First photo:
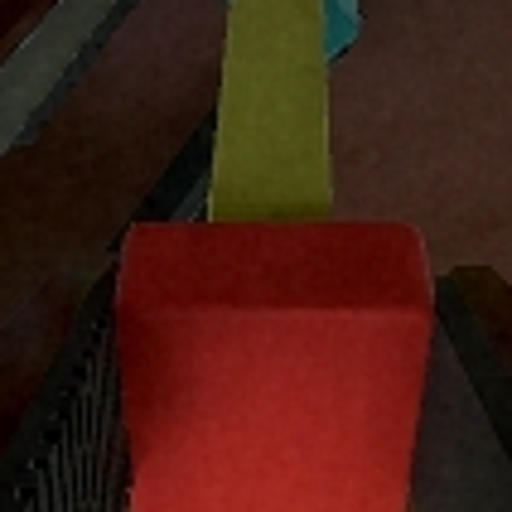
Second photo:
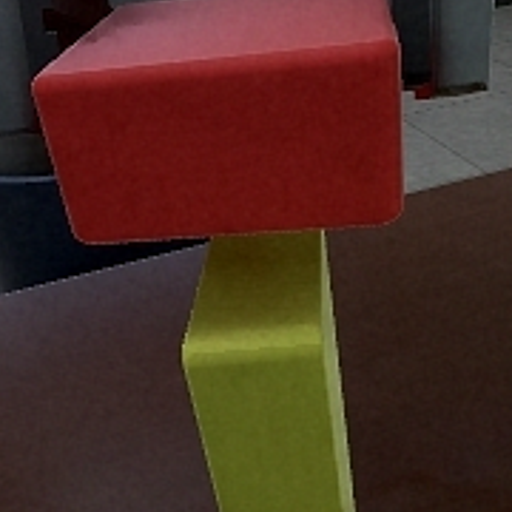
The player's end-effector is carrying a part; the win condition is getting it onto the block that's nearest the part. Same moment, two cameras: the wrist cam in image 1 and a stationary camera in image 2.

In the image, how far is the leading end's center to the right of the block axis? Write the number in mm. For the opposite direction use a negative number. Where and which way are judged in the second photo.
1
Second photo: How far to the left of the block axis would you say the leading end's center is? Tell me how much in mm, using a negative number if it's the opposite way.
-1
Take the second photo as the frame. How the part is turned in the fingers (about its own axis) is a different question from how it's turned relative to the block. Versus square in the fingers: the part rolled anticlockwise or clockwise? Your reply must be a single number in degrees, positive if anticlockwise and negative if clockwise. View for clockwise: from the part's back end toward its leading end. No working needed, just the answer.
-1
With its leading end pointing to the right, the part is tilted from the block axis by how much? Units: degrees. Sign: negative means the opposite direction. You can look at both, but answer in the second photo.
-1
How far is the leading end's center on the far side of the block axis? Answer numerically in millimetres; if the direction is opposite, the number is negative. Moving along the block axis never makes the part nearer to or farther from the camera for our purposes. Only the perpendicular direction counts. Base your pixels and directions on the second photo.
3
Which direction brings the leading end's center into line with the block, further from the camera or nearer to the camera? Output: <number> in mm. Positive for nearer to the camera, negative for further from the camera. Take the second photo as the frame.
3
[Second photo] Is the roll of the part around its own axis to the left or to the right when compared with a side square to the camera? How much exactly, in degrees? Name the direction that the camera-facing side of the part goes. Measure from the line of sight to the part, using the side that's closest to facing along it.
9° left
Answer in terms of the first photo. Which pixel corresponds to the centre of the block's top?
(270, 318)
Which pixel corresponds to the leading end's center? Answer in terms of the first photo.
(270, 342)
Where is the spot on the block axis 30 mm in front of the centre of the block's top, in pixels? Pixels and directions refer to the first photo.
(267, 498)
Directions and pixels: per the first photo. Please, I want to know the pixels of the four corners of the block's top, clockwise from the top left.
(206, 208), (332, 205), (324, 411), (218, 411)
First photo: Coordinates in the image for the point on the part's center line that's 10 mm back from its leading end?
(270, 402)
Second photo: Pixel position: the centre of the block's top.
(259, 267)
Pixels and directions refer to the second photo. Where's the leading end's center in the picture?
(250, 172)
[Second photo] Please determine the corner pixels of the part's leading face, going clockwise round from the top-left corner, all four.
(144, 134), (390, 112), (406, 229), (69, 251)
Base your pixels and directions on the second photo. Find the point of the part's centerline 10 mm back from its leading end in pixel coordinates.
(236, 75)
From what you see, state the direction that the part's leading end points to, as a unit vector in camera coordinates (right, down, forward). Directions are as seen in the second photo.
[0.13, 0.83, 0.54]
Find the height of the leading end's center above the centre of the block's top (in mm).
9
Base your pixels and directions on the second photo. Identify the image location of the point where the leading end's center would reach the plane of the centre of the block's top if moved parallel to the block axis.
(262, 252)
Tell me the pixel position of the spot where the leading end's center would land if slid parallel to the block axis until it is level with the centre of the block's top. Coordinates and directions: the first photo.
(270, 293)
